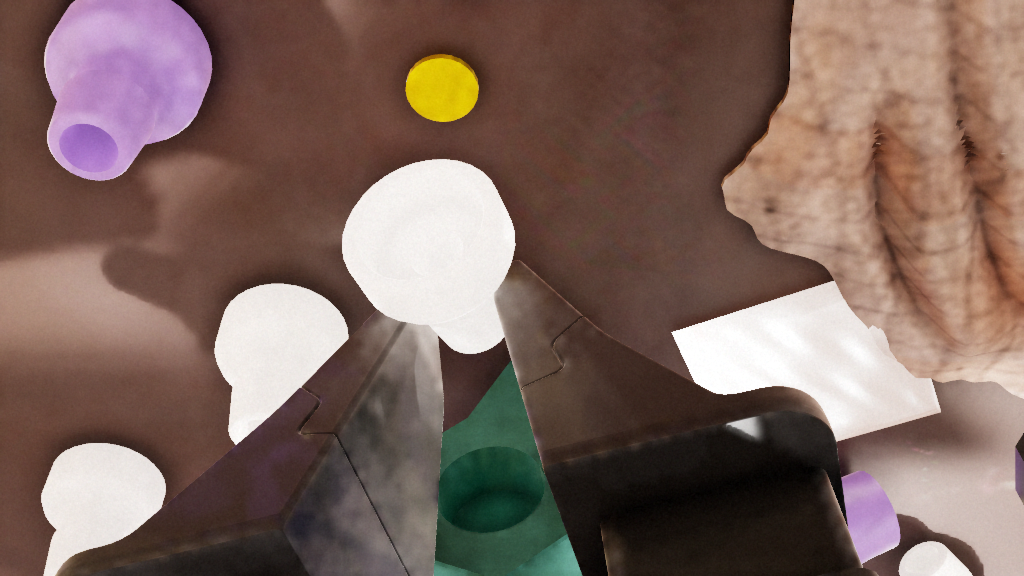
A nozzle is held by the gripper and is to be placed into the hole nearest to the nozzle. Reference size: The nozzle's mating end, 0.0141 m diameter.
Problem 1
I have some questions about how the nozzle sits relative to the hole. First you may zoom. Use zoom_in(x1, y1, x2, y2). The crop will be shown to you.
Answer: zoom_in(270, 36, 810, 576)
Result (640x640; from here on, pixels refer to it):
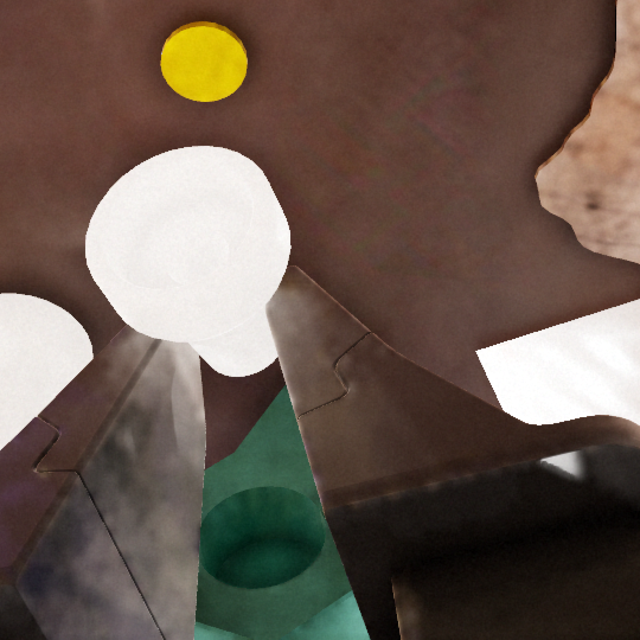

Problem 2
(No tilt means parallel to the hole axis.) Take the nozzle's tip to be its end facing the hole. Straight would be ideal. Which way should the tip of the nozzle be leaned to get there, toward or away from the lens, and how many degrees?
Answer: Toward the lens, 13.5°

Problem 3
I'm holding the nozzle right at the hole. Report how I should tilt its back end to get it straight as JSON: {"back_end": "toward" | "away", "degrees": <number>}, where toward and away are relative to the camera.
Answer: {"back_end": "away", "degrees": 13.5}

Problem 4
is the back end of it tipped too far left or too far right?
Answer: left

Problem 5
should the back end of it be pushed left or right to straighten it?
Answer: right

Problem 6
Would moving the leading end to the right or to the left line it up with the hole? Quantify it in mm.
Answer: 4 mm left

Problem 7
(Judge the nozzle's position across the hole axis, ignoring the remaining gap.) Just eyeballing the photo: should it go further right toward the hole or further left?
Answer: It should go further left.

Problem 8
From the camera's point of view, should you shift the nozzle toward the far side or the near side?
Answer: The near side

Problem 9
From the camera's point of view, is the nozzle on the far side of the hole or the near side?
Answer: The far side

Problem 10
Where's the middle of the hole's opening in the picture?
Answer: (260, 535)

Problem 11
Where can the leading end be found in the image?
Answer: (246, 340)

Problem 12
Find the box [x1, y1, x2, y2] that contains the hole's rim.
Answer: [196, 486, 325, 588]

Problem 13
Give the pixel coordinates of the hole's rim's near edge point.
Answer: (271, 586)

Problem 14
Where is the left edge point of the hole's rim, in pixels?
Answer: (196, 550)

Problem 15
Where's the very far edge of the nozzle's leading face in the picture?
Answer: (236, 306)

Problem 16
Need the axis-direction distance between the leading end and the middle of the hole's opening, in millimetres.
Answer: 31

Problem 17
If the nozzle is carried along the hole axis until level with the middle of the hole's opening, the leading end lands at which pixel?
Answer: (278, 492)

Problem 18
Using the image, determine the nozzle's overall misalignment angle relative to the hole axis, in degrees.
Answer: 17.4
